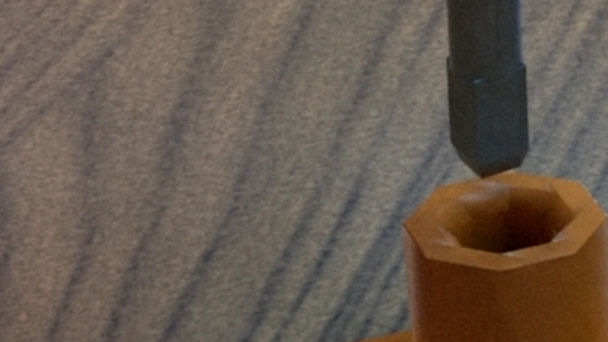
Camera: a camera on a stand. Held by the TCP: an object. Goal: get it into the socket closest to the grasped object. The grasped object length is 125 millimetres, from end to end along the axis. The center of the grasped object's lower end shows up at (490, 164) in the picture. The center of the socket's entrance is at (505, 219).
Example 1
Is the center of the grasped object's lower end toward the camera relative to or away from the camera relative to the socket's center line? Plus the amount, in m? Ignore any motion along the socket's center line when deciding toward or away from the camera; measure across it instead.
toward, 0.003 m
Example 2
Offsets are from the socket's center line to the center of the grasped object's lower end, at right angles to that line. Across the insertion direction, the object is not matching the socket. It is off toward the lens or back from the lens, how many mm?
Toward the lens, 3 mm.
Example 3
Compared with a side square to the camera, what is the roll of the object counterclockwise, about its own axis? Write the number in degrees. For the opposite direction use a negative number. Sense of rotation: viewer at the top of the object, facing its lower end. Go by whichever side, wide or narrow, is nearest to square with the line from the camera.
28
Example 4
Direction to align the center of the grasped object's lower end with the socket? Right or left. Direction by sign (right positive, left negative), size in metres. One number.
0.001
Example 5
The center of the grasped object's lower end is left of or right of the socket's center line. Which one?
left
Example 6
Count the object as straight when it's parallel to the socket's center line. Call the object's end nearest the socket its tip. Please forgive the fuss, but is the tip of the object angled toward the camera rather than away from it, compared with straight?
No
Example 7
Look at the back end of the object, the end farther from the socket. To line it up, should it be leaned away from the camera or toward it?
Away
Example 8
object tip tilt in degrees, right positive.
-2
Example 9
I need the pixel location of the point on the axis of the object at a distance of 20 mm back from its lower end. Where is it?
(485, 34)
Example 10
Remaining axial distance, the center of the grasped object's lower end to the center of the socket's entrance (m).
0.010 m
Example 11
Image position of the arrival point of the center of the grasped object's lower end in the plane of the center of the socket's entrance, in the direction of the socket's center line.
(495, 230)
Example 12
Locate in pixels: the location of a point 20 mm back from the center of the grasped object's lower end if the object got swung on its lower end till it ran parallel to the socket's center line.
(480, 30)
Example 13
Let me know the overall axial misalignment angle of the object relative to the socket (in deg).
4°
